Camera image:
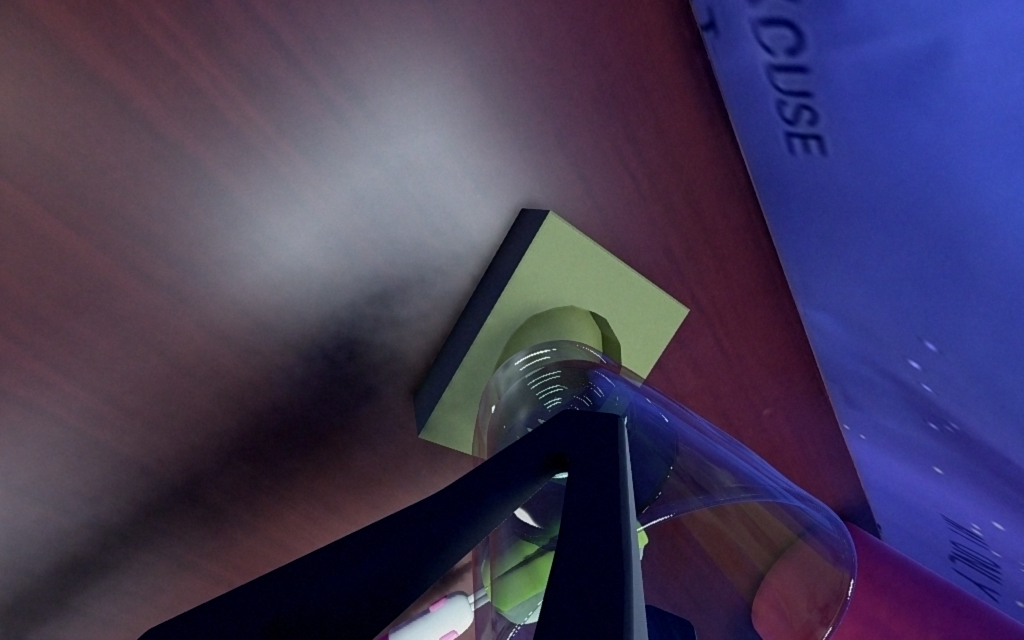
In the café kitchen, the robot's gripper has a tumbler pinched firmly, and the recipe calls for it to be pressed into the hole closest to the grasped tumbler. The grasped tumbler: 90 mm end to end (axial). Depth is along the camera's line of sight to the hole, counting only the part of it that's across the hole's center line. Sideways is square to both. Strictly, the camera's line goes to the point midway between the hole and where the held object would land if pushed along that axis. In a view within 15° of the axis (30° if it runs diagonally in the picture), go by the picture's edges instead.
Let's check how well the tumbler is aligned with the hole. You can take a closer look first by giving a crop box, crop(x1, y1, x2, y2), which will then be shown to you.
crop(200, 40, 800, 640)
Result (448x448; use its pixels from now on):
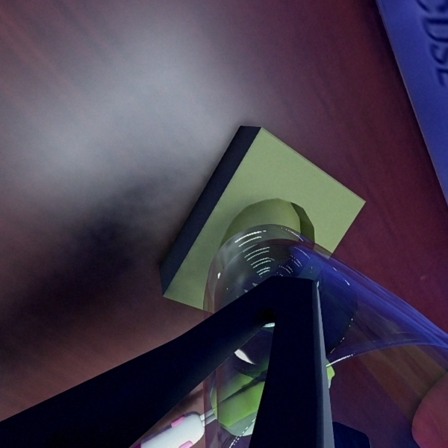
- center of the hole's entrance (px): (269, 247)
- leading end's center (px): (262, 273)
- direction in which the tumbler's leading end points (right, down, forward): [-0.20, -0.34, 0.92]
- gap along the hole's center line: 26.6 mm
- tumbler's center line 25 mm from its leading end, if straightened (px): (282, 299)
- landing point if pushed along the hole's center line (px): (245, 252)

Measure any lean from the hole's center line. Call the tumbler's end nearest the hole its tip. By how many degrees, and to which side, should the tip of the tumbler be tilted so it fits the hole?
6.2° to the left

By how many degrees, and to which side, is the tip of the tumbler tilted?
6.2° to the right
